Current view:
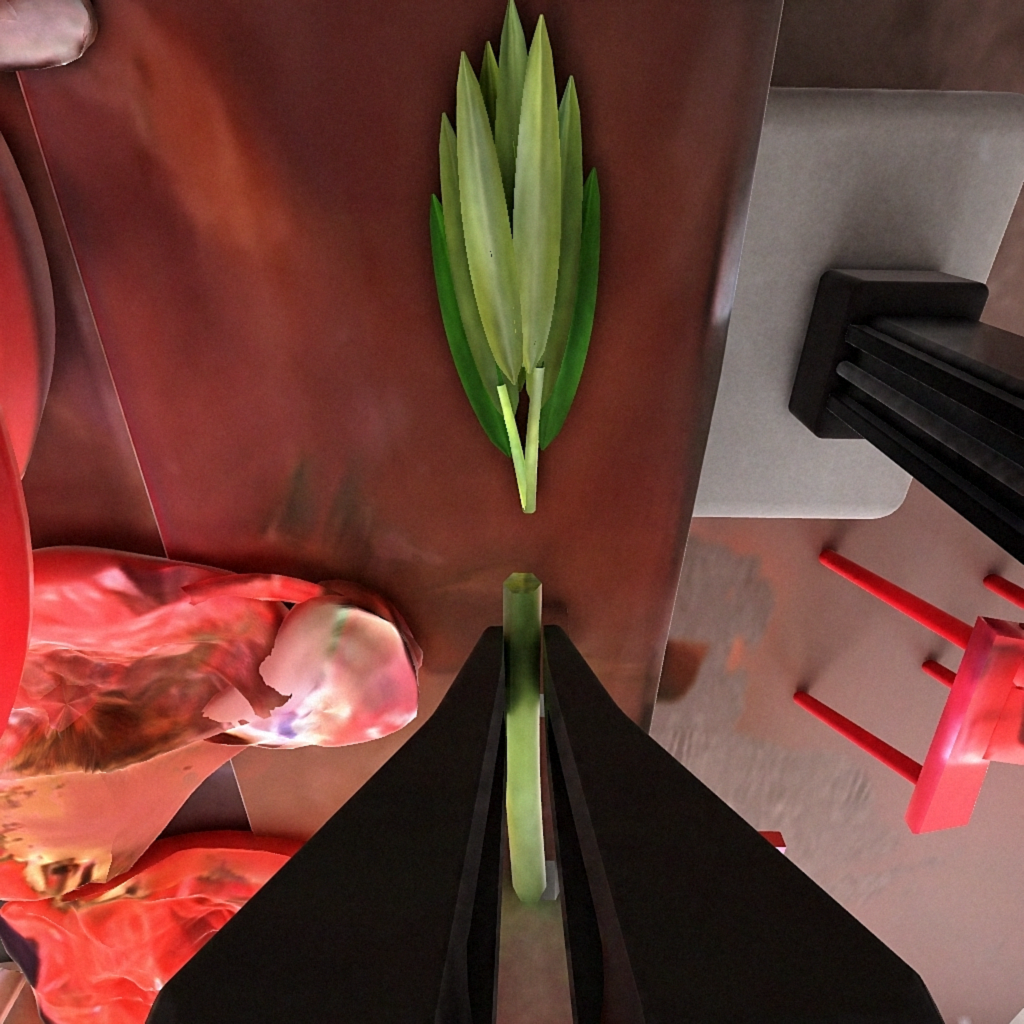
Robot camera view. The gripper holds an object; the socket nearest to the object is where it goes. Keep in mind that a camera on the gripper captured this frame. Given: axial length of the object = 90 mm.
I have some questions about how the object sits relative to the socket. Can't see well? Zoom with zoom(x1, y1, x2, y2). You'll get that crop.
zoom(450, 790, 600, 940)
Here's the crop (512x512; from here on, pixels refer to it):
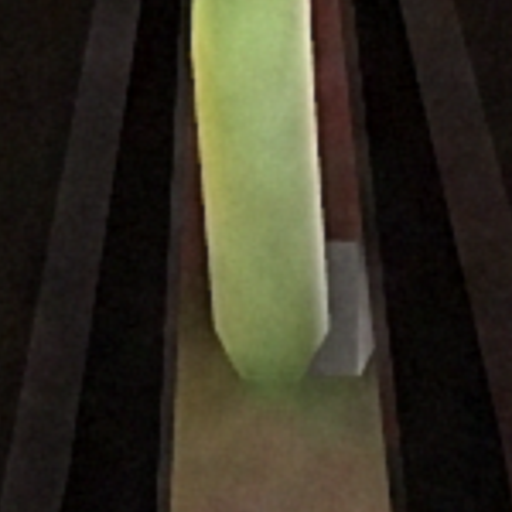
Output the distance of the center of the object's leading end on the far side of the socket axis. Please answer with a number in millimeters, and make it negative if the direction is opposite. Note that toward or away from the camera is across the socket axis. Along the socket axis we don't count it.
-1.6
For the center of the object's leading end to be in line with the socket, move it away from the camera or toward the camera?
Away
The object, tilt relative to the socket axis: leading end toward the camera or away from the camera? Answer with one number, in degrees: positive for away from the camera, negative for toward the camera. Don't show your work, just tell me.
1
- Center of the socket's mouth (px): (317, 306)
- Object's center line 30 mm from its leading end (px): (264, 64)
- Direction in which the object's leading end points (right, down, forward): [0.03, 0.86, 0.51]
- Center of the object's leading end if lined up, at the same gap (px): (317, 304)
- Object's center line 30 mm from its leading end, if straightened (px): (260, 57)
